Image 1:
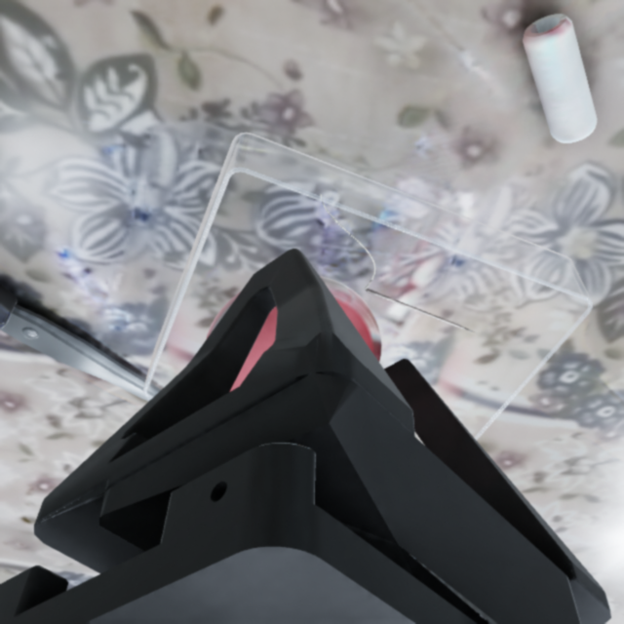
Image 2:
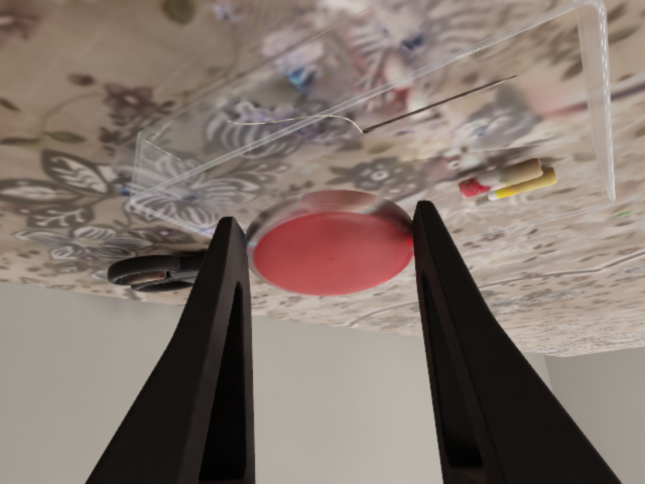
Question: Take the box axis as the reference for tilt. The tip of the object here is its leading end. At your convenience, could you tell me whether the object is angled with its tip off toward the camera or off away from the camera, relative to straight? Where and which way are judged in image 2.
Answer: Away

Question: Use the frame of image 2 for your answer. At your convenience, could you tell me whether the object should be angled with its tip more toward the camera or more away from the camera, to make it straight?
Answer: Toward

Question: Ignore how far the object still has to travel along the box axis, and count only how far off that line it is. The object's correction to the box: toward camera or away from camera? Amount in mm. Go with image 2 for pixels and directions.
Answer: Toward camera, 8.4 mm.

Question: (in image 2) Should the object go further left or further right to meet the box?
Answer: right

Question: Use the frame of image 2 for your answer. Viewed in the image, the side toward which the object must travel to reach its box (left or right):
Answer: Right

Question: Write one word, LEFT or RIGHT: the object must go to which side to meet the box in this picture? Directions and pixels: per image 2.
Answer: RIGHT
